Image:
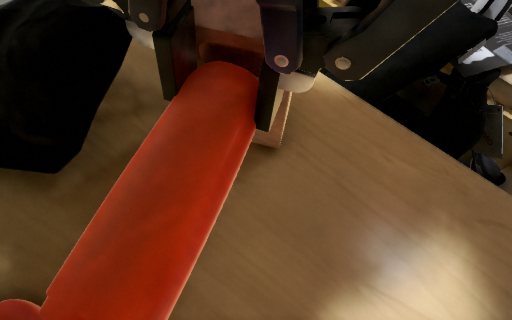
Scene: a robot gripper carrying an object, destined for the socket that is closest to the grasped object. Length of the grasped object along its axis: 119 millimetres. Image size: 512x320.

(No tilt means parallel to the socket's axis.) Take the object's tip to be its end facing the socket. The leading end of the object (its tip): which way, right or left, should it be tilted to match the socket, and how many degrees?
Left, 10°

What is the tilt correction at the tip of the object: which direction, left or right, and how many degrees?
Left, 10°

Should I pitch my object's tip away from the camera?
Yes.

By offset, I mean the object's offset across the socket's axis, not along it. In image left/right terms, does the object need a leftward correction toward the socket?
Yes

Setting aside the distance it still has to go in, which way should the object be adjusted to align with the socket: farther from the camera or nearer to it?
Nearer

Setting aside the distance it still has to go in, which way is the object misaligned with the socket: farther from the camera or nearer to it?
Farther

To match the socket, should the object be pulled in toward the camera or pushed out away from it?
Pulled in
